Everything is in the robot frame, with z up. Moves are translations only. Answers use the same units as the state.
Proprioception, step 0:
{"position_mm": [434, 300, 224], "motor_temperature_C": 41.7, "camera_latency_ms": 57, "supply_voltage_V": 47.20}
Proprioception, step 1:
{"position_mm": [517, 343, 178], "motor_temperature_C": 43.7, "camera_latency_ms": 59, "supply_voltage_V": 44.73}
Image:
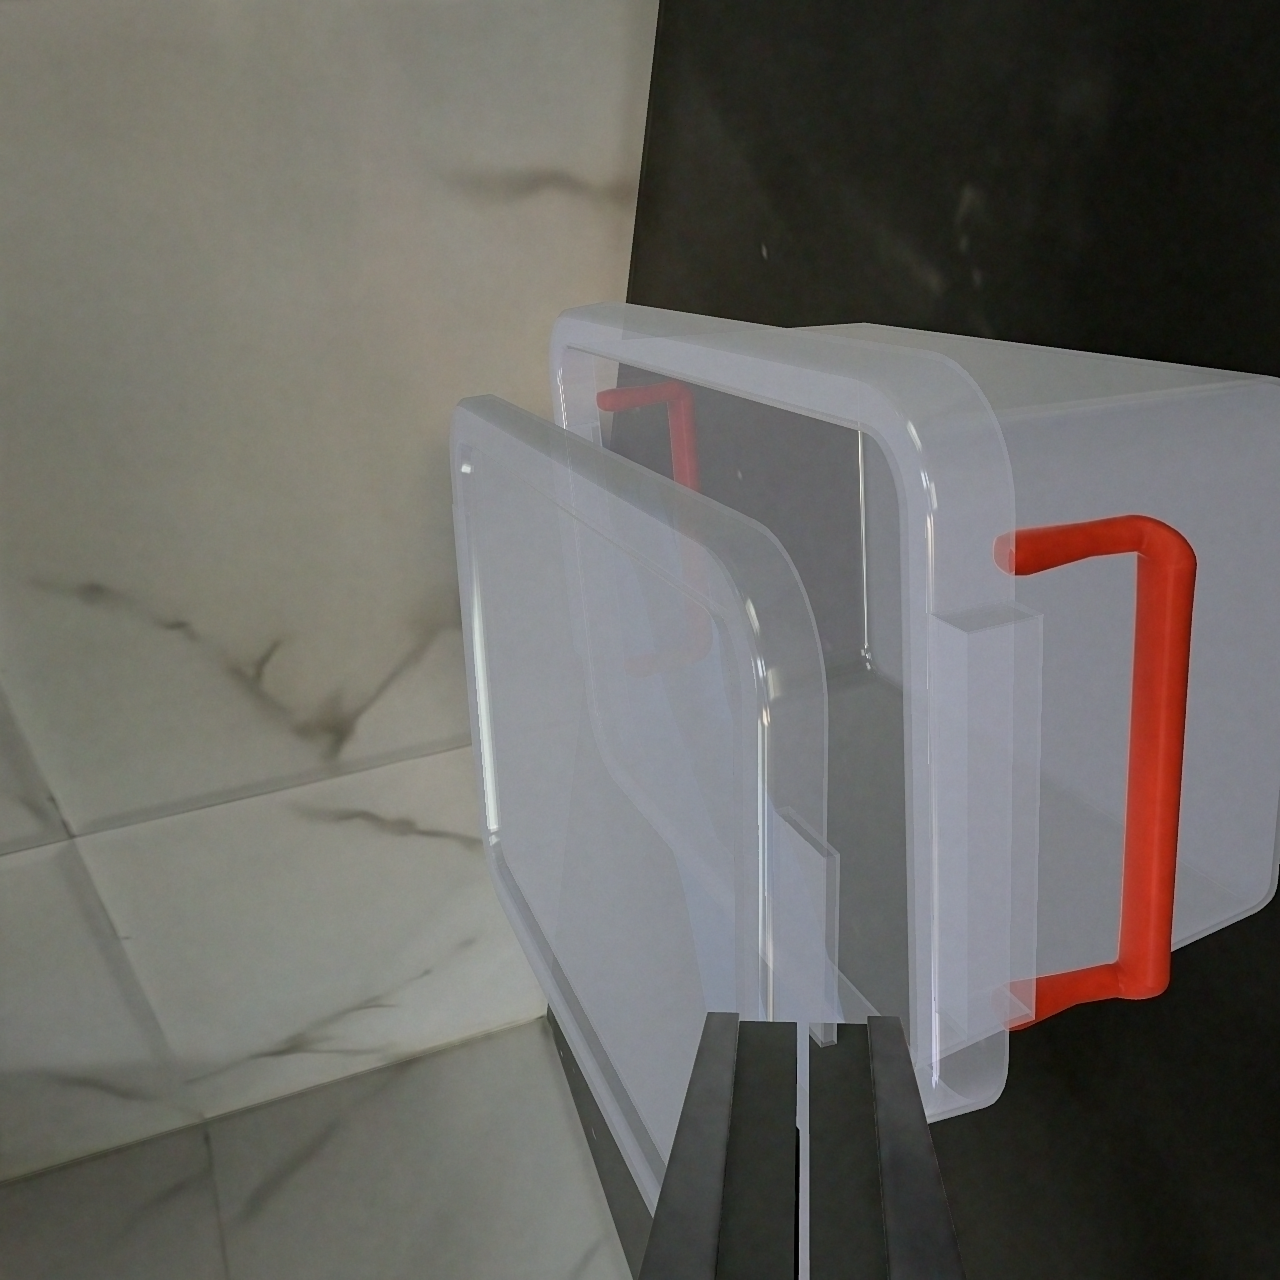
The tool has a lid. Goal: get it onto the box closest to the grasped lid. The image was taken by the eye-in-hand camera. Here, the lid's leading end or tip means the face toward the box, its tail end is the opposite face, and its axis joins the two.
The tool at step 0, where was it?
[434, 300, 224]

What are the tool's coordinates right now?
[517, 343, 178]
